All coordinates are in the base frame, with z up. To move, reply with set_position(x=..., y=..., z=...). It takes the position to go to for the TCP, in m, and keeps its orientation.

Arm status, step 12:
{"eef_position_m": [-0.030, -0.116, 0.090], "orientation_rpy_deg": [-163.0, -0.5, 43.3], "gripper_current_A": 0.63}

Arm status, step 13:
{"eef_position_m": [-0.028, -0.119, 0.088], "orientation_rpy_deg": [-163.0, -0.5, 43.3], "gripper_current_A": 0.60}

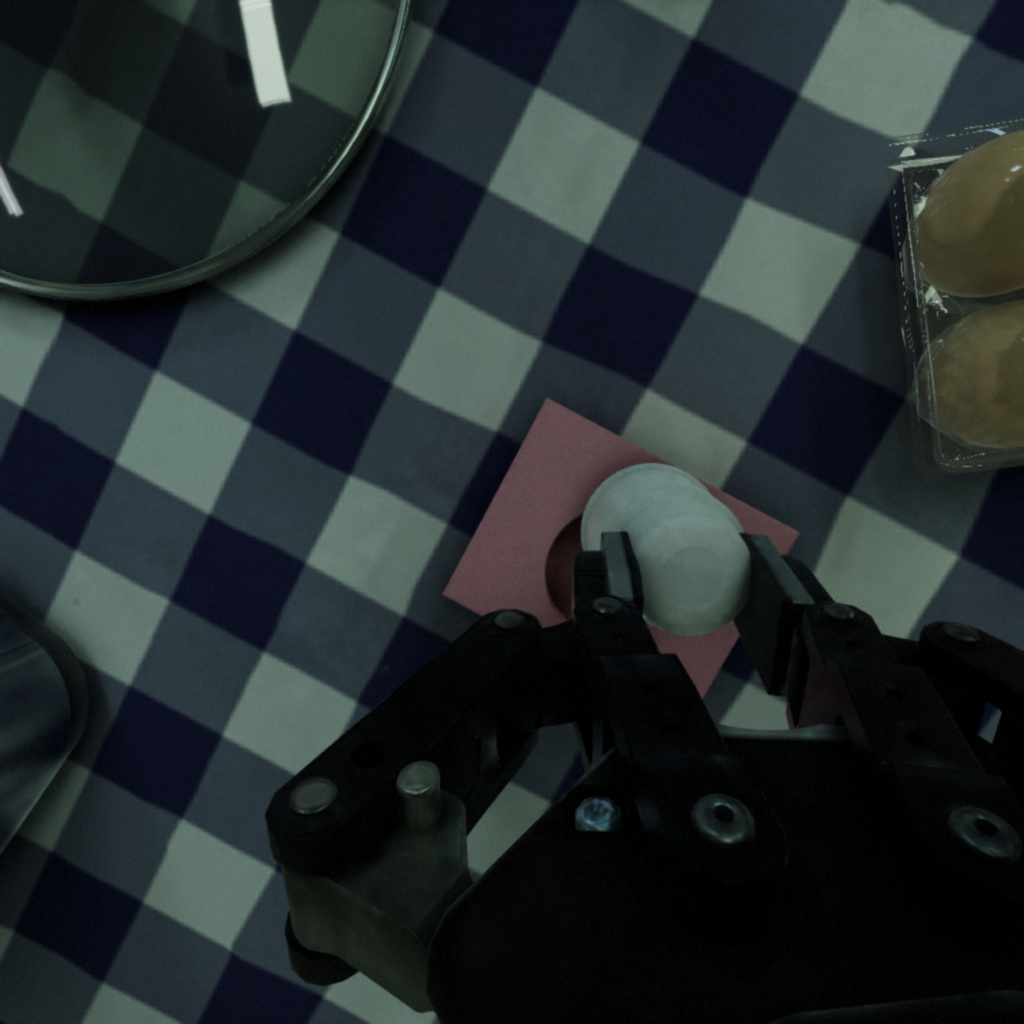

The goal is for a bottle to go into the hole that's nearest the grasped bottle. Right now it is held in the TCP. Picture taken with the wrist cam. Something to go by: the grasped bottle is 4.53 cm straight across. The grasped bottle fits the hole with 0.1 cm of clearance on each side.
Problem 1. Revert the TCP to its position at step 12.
set_position(x=-0.030, y=-0.116, z=0.090)

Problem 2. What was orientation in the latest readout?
[-163.0, -0.5, 43.3]
